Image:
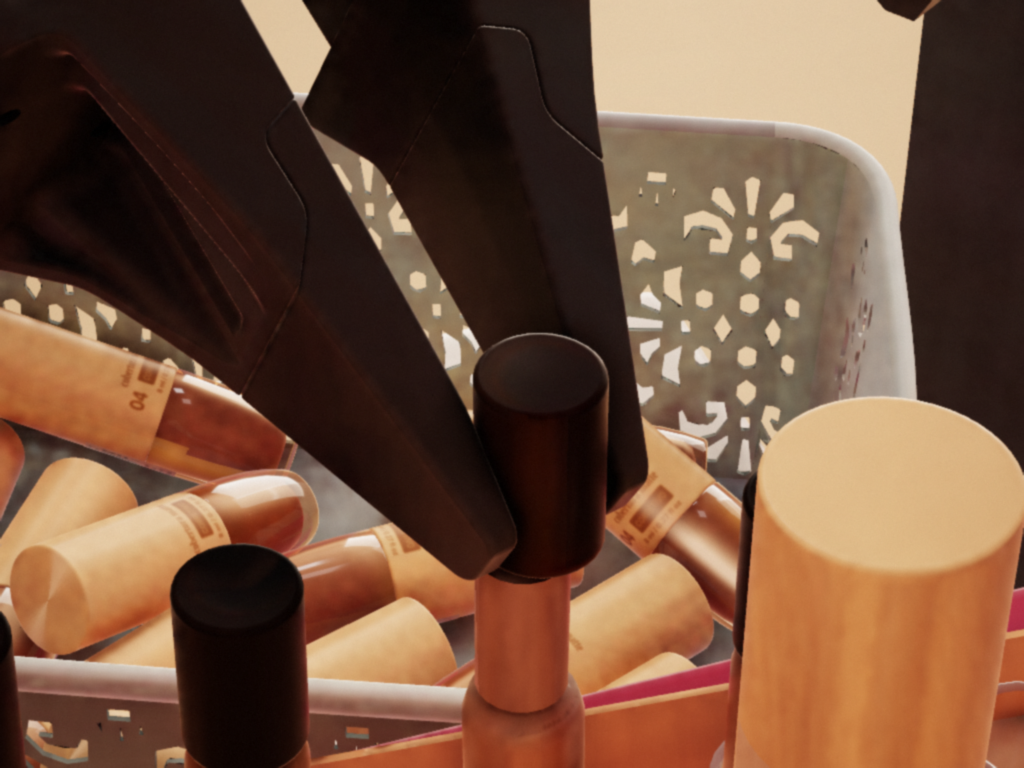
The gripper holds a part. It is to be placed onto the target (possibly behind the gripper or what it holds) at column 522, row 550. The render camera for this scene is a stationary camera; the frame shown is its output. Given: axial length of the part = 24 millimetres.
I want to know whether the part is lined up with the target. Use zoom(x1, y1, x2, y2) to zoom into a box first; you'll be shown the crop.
zoom(350, 330, 640, 620)
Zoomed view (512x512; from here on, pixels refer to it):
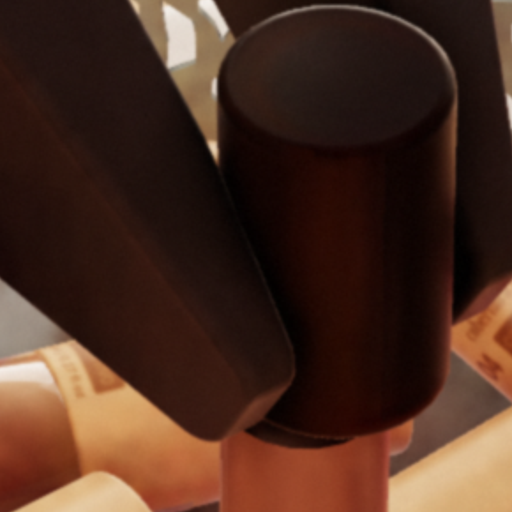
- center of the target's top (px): x=305, y=389
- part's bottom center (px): x=335, y=363
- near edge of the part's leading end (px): x=334, y=443
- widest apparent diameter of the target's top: 172 px
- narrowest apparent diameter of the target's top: 117 px
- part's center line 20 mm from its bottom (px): x=342, y=125
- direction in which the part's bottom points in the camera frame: [-0.01, 0.77, 0.64]
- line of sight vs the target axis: 47°
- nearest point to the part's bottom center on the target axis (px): x=305, y=379
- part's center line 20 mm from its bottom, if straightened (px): x=340, y=123
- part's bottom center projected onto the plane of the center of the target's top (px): x=335, y=373
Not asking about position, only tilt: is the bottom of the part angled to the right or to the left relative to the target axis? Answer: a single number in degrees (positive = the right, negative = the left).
0
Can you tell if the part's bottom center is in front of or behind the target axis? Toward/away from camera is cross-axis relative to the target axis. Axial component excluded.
behind
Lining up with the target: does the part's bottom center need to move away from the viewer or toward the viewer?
toward
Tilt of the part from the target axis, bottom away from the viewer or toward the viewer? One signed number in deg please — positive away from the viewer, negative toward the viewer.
1
